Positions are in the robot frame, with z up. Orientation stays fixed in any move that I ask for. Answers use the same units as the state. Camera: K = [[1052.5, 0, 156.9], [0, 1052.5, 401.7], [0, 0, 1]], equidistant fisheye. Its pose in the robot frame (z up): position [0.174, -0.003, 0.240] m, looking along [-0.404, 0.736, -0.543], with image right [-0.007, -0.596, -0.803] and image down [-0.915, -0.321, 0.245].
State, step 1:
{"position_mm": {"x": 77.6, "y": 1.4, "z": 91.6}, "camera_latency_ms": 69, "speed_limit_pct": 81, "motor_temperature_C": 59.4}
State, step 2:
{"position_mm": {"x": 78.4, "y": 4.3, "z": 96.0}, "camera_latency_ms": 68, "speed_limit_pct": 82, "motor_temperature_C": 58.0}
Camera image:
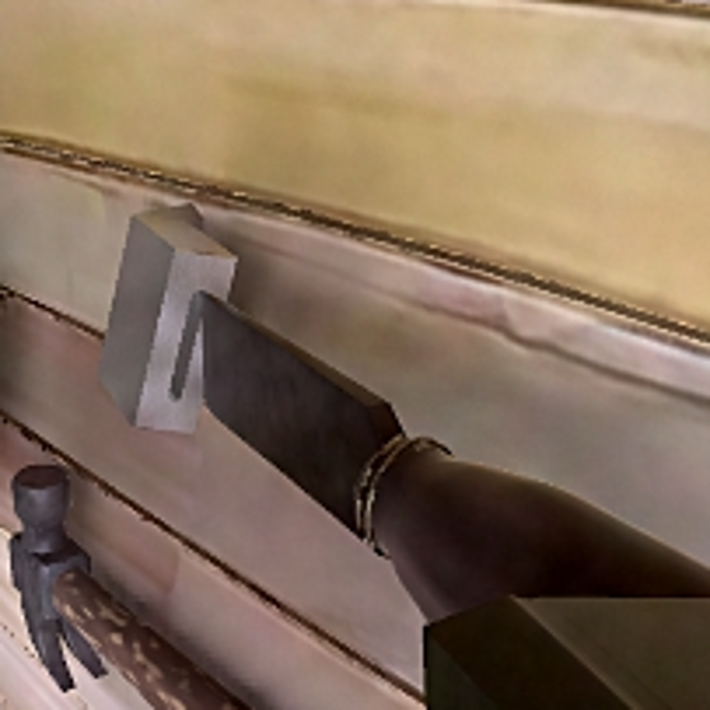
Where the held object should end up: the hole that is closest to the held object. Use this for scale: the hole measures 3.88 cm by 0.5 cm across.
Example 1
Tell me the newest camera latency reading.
68 ms

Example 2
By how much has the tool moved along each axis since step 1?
{"x": 0.8, "y": 2.9, "z": 4.4}

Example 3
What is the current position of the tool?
{"x": 78.4, "y": 4.3, "z": 96.0}

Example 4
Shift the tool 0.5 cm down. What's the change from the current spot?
{"x": 0.0, "y": 0.0, "z": -5.0}
